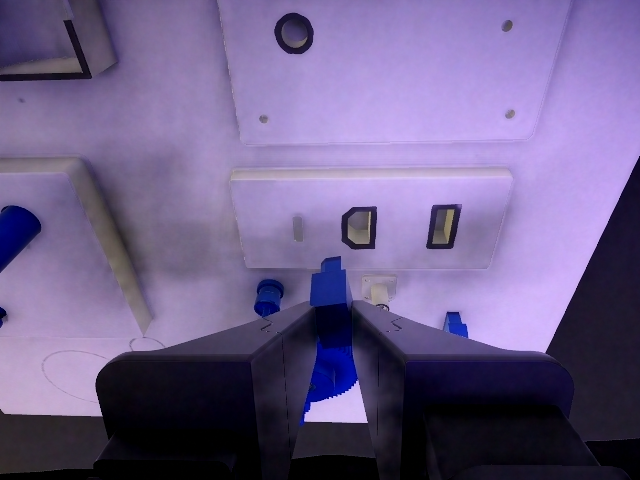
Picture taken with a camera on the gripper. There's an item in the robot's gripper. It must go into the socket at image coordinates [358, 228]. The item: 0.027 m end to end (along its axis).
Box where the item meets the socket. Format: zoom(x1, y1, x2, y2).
zoom(190, 140, 420, 370)
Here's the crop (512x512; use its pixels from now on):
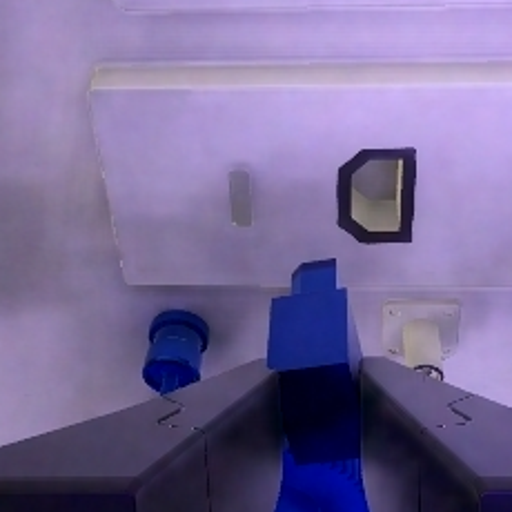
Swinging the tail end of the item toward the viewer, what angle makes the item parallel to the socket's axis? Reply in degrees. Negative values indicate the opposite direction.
-2
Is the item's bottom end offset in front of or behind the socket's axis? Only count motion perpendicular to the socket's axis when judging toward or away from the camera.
in front
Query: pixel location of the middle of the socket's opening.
(376, 197)
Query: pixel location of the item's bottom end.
(321, 298)
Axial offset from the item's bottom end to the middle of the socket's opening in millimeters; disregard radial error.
33.0 mm
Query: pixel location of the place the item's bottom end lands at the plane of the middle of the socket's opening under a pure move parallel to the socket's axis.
(325, 185)
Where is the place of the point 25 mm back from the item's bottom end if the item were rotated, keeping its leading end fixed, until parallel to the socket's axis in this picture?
(318, 411)
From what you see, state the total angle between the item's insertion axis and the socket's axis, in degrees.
2 degrees
